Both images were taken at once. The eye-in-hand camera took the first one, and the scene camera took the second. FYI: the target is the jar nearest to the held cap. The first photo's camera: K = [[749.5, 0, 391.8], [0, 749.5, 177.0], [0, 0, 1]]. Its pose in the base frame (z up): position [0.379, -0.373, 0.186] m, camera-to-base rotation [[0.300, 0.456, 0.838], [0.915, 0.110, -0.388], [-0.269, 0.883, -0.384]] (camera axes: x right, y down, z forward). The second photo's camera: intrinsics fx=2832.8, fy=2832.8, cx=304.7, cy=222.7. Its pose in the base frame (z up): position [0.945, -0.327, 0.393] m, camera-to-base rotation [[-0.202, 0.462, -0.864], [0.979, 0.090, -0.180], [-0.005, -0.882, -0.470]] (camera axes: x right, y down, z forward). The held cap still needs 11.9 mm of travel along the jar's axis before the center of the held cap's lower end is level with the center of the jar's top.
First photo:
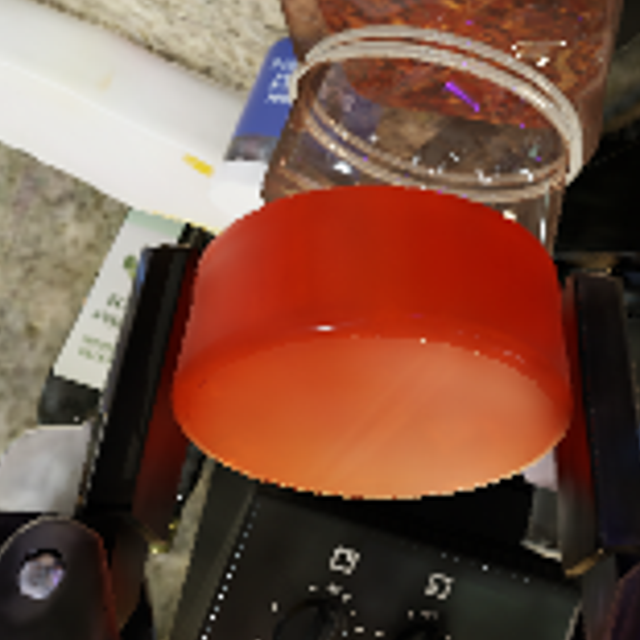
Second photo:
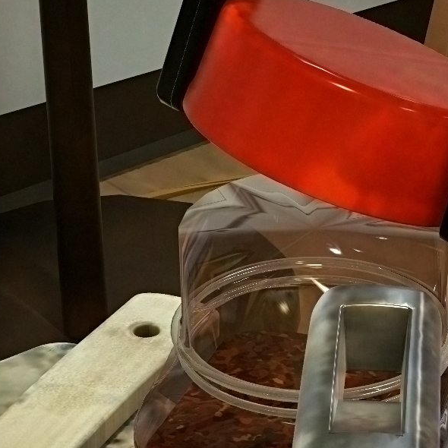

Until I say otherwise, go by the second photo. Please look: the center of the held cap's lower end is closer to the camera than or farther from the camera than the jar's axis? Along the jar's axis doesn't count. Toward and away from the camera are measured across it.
Farther
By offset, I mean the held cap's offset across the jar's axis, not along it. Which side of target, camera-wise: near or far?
Far.
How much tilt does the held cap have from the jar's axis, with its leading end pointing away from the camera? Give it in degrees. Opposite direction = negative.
-10
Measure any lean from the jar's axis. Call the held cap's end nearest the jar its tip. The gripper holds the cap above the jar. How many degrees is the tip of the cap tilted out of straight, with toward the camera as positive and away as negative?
+10°
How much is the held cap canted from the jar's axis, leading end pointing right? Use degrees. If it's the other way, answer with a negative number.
-21
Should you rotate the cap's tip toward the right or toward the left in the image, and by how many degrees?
Toward the right, 21°
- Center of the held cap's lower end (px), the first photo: (377, 297)
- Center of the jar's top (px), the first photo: (400, 239)
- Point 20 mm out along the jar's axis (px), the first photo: (367, 353)
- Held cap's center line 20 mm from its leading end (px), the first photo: (371, 417)
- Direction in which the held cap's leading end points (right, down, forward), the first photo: [0.03, -0.74, 0.68]
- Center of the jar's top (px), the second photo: (315, 227)
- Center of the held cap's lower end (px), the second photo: (324, 159)
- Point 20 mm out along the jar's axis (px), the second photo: (314, 130)
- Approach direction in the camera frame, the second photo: [0.01, 0.88, 0.47]
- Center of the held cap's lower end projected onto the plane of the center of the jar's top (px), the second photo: (324, 216)
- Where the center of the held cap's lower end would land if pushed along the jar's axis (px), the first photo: (397, 230)
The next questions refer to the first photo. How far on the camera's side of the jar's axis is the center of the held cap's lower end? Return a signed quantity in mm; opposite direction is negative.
+4.6
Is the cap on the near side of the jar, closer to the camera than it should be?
Yes
